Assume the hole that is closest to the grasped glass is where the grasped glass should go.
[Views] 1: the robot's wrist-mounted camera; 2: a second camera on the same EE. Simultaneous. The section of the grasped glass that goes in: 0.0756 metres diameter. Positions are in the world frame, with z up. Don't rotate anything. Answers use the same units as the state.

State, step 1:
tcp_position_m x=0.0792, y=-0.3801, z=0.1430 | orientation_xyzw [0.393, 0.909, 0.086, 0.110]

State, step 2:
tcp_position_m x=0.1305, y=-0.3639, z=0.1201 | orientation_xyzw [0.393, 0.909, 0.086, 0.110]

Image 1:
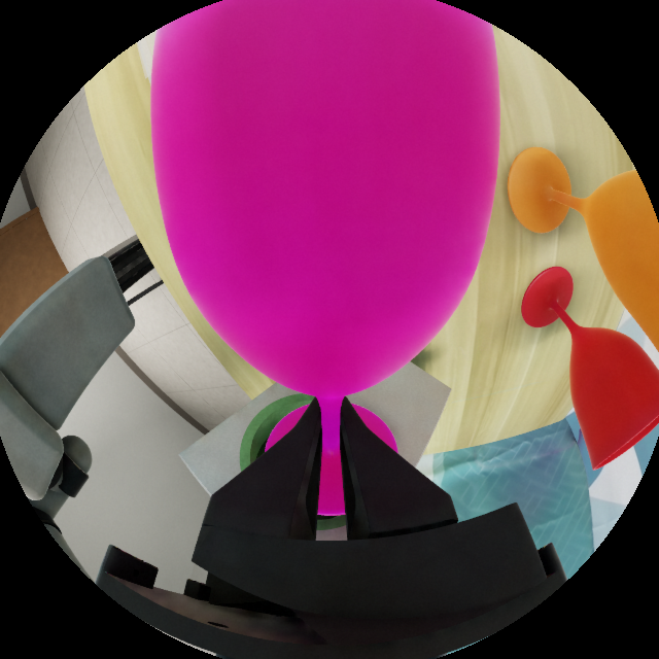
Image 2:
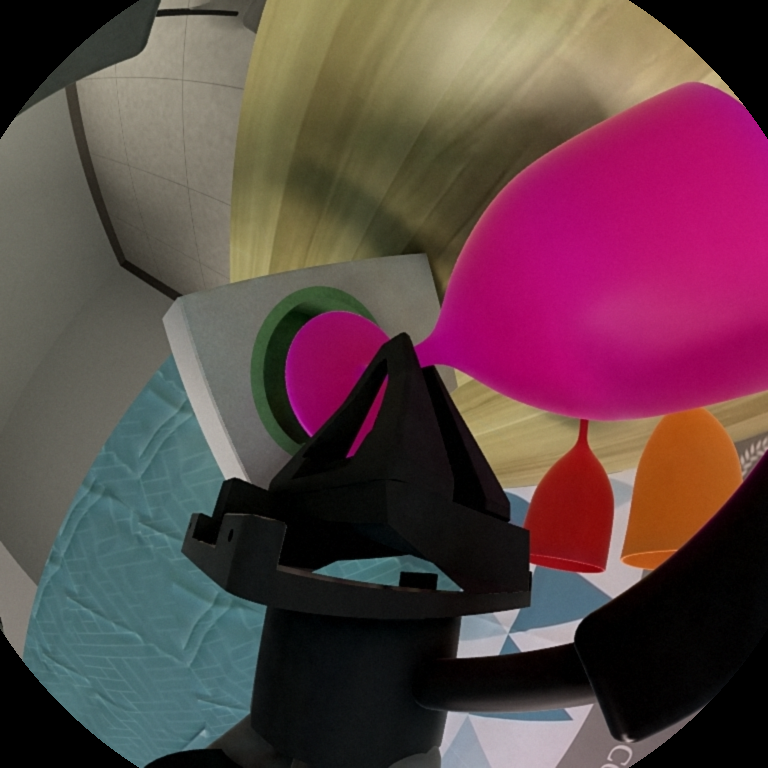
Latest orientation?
[0.393, 0.909, 0.086, 0.110]
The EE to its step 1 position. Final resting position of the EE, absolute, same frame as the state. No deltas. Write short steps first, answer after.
Now at x=0.1305, y=-0.3639, z=0.1201
Move by x=-0.0513, y=-0.0162, z=0.0229
x: 0.1305 - 0.0513 = 0.0792
y: -0.3639 - 0.0162 = -0.3801
z: 0.1201 + 0.0229 = 0.1430
Answer: x=0.0792, y=-0.3801, z=0.1430
